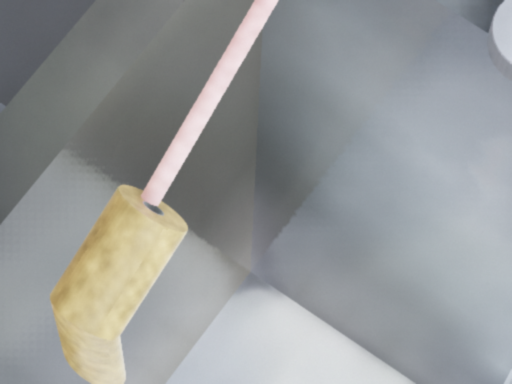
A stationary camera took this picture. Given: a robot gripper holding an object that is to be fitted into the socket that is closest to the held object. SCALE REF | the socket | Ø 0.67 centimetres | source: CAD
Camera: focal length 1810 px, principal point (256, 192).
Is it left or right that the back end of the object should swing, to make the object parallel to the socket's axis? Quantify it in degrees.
2° right

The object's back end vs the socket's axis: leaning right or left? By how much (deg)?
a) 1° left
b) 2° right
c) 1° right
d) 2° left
d

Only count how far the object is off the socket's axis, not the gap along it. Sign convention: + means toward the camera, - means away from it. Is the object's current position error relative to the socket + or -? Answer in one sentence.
The error is -.

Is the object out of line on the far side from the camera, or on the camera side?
On the far side from the camera, 2.4 mm.
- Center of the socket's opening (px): (153, 208)
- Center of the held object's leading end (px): (149, 200)
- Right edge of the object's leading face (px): (158, 205)
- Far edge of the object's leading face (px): (151, 198)
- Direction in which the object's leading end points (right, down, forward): [-0.50, 0.83, 0.23]

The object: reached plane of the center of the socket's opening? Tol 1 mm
Yes
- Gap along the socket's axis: 0.06 cm
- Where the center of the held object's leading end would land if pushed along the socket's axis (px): (148, 202)
